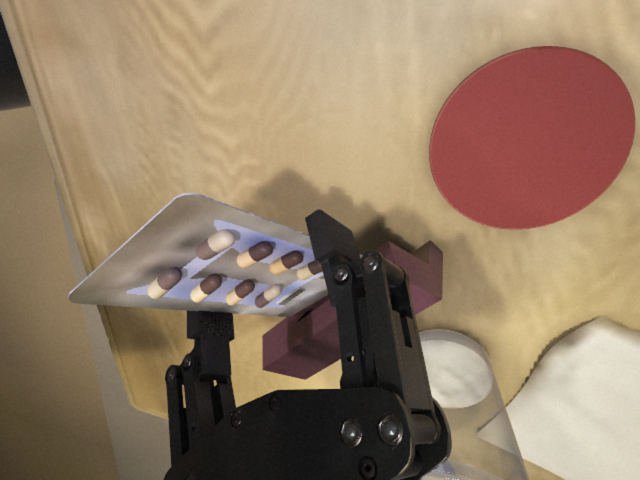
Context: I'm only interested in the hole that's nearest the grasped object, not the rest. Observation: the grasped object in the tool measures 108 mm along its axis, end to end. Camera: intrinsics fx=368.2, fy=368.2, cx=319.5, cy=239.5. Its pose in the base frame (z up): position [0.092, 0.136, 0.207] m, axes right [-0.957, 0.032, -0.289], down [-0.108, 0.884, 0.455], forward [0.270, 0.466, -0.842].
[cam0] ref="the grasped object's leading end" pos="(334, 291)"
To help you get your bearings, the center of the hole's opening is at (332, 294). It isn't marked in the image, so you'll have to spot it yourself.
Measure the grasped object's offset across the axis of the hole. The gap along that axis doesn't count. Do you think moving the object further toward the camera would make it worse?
Yes

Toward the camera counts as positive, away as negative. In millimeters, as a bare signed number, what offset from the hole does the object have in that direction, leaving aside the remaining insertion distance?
11.2

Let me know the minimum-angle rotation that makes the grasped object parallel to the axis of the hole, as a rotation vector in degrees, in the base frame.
[10, 17, 9]

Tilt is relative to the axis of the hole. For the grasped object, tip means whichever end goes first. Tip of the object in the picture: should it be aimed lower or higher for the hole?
lower

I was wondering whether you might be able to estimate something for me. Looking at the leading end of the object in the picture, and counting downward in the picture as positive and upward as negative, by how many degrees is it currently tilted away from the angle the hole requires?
-7°

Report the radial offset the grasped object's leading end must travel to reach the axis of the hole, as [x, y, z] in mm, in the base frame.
[9.0, 4.7, -5.3]

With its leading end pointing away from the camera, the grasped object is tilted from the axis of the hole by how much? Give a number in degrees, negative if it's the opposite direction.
+20

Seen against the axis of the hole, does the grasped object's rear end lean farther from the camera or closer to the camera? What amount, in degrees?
20° closer

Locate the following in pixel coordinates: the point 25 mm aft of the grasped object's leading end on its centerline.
(304, 285)

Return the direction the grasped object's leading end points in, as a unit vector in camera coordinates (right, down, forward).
[0.56, 0.21, 0.80]

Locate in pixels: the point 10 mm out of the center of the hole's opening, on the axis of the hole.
(317, 289)

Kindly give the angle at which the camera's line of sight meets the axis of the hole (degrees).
52

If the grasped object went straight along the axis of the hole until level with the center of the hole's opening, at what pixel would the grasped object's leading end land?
(346, 296)
